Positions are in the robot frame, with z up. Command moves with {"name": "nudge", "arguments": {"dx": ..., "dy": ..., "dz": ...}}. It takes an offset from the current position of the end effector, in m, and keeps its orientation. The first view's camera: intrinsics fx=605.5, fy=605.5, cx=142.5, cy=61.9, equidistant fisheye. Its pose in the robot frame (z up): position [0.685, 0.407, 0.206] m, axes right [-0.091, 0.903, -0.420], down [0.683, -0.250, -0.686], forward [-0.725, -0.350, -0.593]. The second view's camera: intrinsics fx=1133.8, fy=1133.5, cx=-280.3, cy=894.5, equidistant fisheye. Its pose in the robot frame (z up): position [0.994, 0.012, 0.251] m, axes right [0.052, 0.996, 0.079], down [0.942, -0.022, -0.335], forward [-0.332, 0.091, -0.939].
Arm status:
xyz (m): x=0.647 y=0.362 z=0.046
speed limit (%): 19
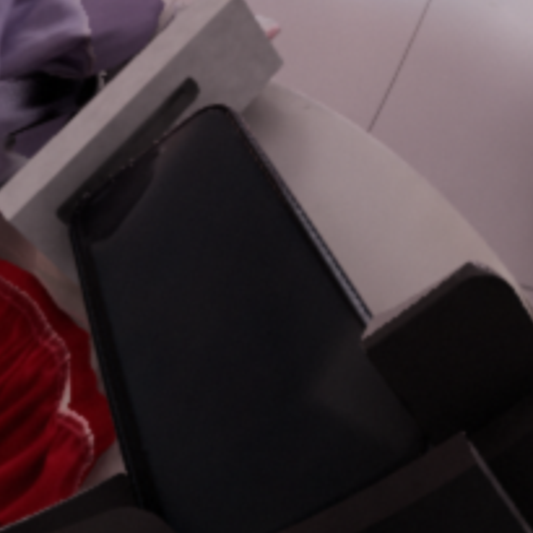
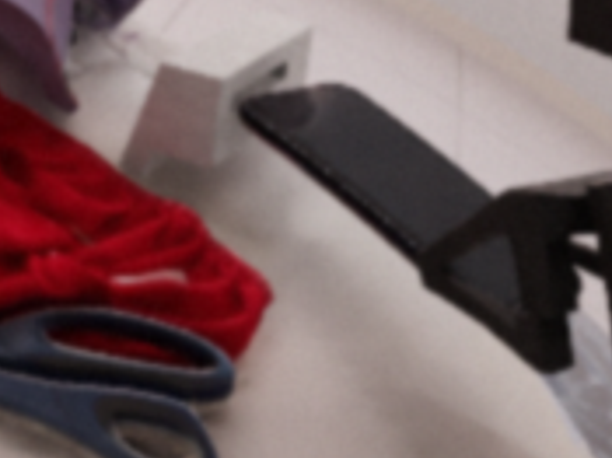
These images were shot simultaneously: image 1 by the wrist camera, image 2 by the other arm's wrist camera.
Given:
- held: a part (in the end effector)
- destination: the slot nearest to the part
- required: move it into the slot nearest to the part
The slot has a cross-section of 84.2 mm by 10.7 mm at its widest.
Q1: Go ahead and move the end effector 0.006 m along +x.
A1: {"name": "nudge", "arguments": {"dx": 0.006, "dy": 0.000, "dz": 0.000}}
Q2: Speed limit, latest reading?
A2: 19%
